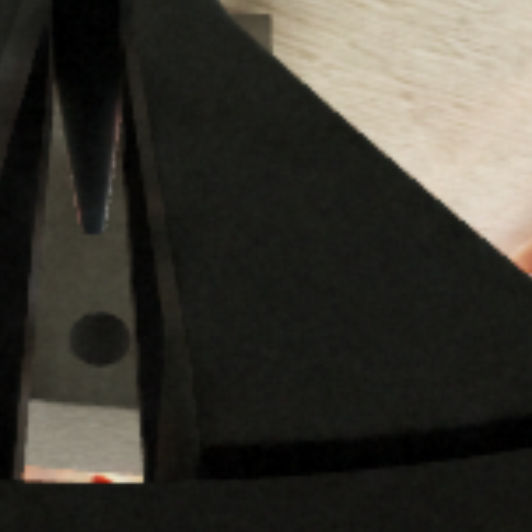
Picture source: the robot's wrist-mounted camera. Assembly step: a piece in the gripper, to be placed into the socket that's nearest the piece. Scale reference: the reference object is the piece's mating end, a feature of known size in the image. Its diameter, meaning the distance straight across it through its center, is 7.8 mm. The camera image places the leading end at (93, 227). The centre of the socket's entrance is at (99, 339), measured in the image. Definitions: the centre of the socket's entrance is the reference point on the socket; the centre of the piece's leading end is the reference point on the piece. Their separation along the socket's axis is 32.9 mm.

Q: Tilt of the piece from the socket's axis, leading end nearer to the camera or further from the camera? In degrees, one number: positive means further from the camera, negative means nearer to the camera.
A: -20.9
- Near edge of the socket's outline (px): (101, 366)
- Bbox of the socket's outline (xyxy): [68, 312, 131, 366]
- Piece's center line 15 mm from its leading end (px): (90, 125)
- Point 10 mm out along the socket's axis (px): (98, 309)
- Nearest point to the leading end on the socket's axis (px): (93, 227)
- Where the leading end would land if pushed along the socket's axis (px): (99, 339)
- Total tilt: 20.9°
